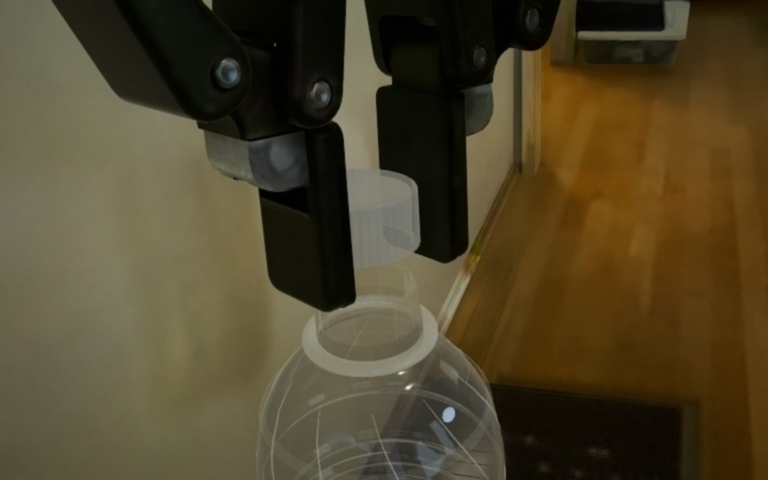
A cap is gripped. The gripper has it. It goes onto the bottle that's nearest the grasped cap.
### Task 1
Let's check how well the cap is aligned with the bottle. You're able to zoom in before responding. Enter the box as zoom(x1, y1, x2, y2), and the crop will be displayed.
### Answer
zoom(240, 130, 460, 350)
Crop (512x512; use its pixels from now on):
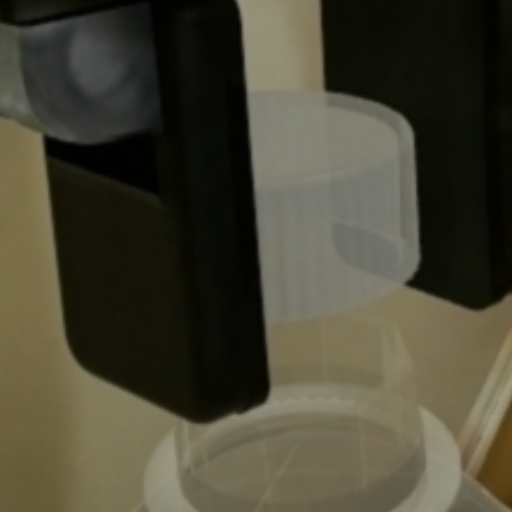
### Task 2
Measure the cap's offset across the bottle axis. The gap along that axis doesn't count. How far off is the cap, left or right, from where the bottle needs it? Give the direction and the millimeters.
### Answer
1.6 mm left
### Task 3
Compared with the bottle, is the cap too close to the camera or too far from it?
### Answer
Too far
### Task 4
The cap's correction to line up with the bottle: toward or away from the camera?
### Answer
Toward
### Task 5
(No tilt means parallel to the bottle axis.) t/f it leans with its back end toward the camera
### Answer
false
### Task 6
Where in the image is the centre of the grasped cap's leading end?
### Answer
(267, 264)
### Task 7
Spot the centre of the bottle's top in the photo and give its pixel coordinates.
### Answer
(293, 360)
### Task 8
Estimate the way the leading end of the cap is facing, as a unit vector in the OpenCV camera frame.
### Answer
[0.04, 0.93, 0.36]
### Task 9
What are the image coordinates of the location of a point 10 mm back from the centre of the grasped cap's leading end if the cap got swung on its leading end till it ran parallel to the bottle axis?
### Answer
(258, 170)
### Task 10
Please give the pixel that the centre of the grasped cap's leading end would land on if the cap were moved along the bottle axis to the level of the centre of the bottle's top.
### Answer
(275, 354)
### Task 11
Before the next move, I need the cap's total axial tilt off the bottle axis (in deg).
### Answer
7°
